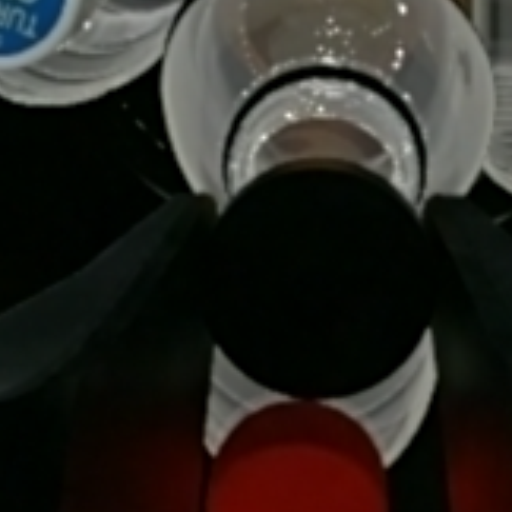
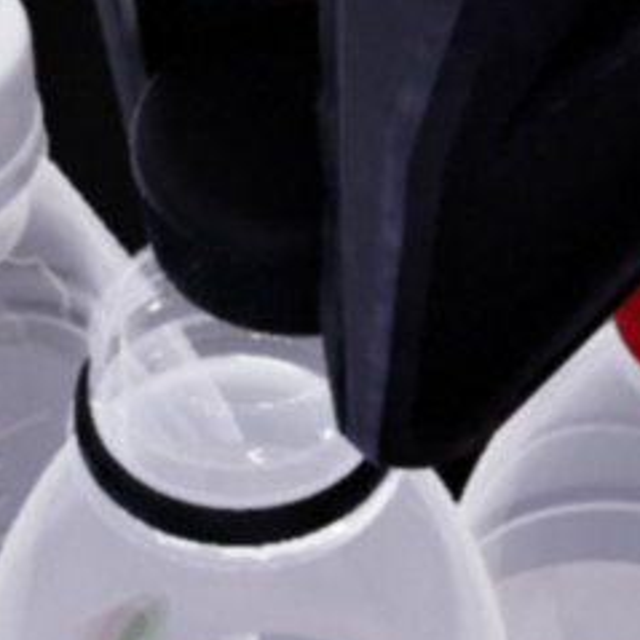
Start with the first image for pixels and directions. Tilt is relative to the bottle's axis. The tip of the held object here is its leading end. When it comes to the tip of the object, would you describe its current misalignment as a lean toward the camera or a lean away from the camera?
Away
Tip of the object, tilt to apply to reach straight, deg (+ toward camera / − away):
10°
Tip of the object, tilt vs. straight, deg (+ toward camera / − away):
-10°
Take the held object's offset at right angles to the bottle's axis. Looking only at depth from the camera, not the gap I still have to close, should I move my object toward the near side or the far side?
Toward the near side.
